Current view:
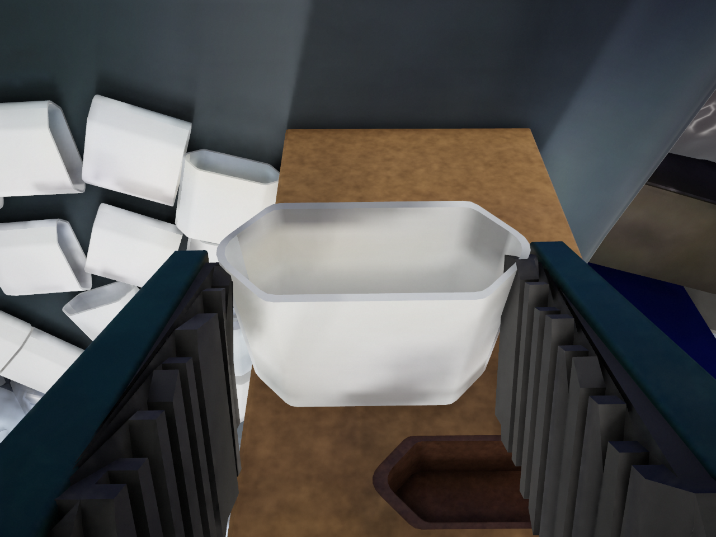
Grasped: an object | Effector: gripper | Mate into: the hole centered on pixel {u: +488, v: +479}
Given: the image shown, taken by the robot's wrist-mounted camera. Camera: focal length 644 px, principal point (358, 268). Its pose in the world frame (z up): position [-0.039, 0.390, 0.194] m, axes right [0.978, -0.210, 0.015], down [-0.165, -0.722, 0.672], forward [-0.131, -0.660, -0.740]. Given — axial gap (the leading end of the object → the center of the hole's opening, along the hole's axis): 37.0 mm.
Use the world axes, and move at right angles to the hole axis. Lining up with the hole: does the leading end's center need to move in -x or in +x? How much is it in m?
+x, 0.023 m

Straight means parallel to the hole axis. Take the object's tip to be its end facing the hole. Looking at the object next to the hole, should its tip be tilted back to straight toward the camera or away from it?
Its tip should be tilted back toward the camera.

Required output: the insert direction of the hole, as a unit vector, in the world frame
[-0.21, -0.98, 0.00]

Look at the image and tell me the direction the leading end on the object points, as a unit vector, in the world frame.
[-0.20, -0.95, -0.25]

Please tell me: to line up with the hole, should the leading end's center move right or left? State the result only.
right

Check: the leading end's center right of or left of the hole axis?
left

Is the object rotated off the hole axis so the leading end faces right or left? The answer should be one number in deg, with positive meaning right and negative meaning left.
-2.7

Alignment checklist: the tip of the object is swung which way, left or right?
left

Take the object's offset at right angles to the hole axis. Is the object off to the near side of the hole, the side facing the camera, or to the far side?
near

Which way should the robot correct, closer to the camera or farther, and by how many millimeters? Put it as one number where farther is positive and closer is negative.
+7 mm

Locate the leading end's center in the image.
(370, 365)

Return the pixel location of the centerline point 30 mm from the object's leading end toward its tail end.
(373, 254)

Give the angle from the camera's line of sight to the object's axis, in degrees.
24.8°

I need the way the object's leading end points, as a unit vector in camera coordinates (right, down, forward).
[0.00, 0.55, 0.84]

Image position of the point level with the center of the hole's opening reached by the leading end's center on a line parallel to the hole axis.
(367, 488)
